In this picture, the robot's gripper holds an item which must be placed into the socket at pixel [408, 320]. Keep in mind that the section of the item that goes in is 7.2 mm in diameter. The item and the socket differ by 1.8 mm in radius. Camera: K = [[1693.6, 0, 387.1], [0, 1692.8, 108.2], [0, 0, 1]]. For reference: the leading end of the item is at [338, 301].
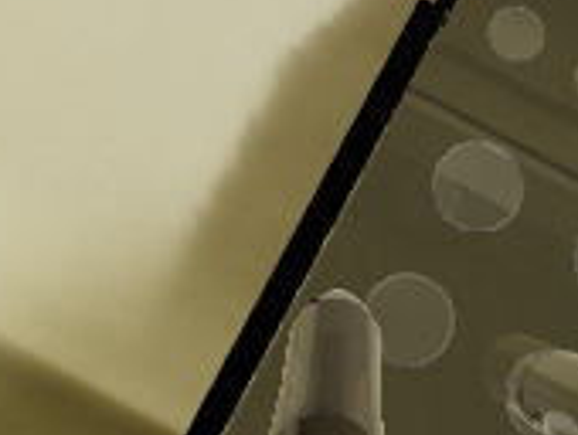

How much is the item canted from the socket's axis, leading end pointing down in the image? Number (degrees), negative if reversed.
-15.2
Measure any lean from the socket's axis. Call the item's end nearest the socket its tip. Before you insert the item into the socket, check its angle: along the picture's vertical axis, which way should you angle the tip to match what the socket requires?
Down
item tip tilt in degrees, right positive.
1.8
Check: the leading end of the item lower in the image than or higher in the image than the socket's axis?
Higher
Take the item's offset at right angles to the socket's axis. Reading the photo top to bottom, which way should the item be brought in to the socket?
Toward the bottom
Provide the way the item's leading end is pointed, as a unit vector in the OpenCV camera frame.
[0.00, -0.17, 0.99]
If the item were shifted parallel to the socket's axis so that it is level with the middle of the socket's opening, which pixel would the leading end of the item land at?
[338, 300]
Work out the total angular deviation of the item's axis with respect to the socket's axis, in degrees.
15.3°
